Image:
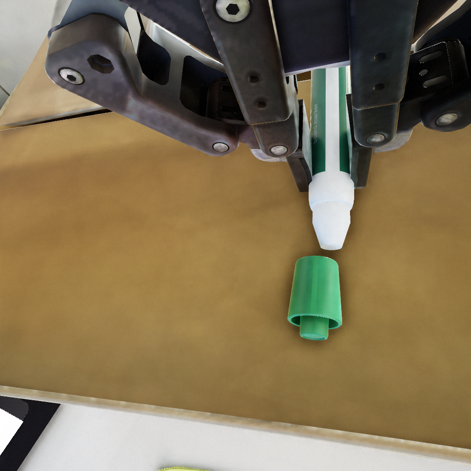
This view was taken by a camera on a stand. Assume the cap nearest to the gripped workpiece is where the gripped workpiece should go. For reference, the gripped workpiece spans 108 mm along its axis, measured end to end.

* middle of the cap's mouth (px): [316, 264]
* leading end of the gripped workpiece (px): [331, 247]
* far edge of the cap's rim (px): [316, 271]
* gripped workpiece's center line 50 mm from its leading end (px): [331, 136]
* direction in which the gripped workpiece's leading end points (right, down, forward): [-0.09, 0.94, -0.32]
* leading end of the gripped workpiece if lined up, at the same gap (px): [317, 249]
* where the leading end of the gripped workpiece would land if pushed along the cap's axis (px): [330, 261]
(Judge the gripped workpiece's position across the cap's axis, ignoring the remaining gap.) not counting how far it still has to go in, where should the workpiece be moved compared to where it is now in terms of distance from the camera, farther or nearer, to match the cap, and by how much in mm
farther, 3 mm
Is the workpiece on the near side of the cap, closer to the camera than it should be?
Yes
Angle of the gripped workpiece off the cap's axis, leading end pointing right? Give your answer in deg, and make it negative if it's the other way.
1
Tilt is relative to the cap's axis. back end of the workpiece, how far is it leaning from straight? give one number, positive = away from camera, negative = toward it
-9°
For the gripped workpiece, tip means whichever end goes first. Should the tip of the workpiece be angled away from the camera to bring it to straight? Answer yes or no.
no
